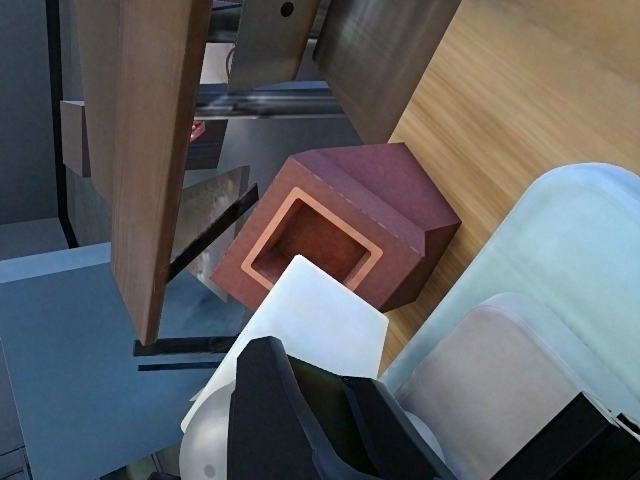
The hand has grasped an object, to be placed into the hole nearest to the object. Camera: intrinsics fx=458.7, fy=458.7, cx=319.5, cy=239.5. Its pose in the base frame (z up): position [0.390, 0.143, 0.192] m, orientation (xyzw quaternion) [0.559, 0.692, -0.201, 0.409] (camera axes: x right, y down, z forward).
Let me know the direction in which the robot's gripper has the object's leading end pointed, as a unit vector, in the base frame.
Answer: [0.17, -0.68, -0.71]
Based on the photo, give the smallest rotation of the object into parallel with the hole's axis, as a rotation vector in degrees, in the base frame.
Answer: [4, 4, -3]
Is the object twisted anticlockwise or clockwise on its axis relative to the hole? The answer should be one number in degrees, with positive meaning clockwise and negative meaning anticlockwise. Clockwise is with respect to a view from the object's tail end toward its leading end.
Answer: -1
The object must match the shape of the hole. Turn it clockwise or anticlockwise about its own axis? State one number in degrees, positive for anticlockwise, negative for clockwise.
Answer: -1
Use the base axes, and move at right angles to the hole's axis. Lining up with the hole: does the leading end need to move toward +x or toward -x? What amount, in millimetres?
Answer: 10 mm -x
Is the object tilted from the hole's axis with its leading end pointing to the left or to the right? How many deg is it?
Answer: 4° left
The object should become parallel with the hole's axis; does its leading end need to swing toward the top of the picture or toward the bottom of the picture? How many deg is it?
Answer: 5° up
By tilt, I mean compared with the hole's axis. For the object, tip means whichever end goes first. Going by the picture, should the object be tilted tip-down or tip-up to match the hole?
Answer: tip-up
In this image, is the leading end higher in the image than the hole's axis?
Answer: No
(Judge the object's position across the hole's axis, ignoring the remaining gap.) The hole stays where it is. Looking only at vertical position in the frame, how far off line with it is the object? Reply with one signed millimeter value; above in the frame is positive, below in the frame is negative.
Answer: -10 mm
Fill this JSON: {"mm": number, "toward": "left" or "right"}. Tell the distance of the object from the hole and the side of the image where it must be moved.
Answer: {"mm": 10, "toward": "left"}
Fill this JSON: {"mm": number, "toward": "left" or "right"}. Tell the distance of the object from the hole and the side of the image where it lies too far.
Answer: {"mm": 10, "toward": "right"}
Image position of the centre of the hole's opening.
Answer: x=309, y=260
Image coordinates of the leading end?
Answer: x=312, y=327
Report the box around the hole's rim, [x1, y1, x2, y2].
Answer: [249, 196, 373, 320]
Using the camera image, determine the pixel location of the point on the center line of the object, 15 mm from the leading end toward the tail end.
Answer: x=304, y=344
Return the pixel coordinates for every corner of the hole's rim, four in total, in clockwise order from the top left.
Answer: x=297, y=196, x=373, y=253, x=320, y=320, x=249, y=266
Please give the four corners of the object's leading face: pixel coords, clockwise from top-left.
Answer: x=299, y=252, x=390, y=317, x=326, y=398, x=240, y=335
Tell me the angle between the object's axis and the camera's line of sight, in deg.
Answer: 22
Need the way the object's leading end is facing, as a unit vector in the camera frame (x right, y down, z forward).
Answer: [0.14, -0.16, 0.98]
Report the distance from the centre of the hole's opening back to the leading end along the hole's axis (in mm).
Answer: 38
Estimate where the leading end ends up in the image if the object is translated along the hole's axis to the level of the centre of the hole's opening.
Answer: x=334, y=286
